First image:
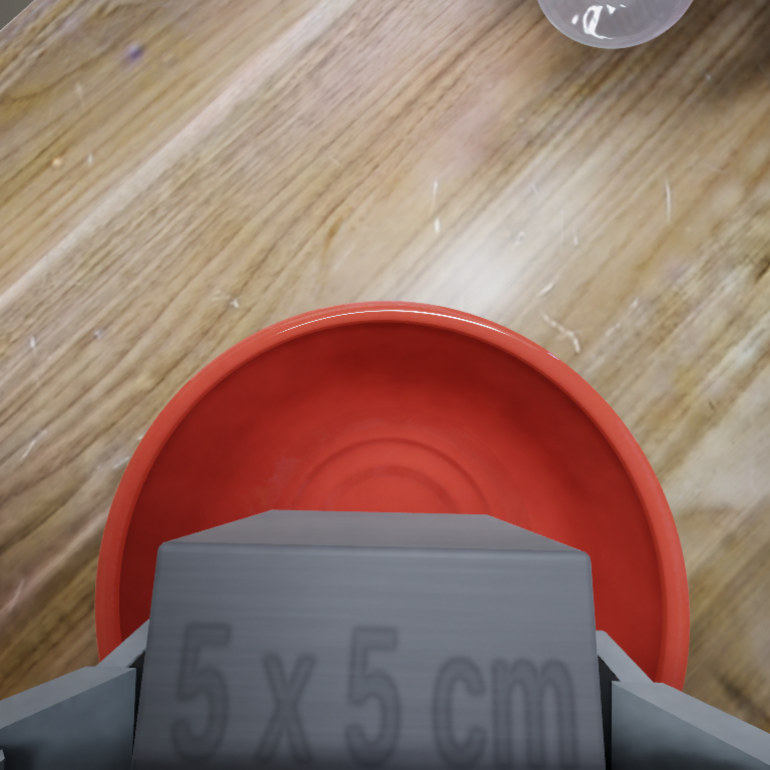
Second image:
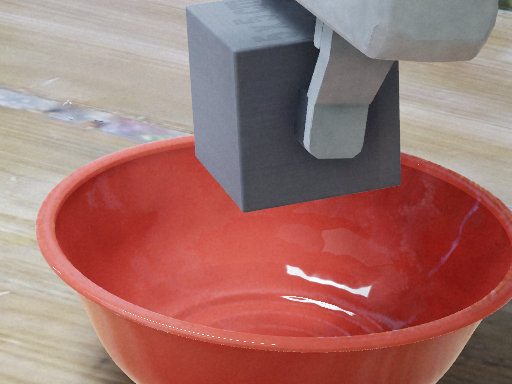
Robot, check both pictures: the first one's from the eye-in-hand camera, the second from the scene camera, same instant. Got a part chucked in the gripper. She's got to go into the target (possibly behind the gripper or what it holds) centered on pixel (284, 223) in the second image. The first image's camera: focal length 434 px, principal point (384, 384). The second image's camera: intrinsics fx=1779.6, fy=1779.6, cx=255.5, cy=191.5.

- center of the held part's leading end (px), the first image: (376, 632)
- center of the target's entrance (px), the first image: (379, 590)
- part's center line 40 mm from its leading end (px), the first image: (371, 733)
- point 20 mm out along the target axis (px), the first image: (372, 621)
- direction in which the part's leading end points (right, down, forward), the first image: [0.00, 0.20, 0.98]
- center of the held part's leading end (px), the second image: (295, 171)
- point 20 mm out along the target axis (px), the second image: (288, 168)
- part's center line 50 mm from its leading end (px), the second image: (289, 25)
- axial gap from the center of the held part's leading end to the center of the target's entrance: 18.4 mm
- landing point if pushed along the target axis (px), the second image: (292, 221)
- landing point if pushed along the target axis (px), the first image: (382, 602)
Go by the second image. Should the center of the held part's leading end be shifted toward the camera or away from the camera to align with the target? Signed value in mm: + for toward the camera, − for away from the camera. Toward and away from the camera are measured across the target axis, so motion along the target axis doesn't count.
1.9
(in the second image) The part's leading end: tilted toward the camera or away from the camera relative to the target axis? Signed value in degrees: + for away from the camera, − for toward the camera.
-1
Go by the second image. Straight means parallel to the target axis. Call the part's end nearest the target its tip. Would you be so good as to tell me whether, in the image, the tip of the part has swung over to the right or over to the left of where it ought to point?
It has swung 6° over to the right.
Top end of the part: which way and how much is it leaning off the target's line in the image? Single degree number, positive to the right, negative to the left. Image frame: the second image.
-6°
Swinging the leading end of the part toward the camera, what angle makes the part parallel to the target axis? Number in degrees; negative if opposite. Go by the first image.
6
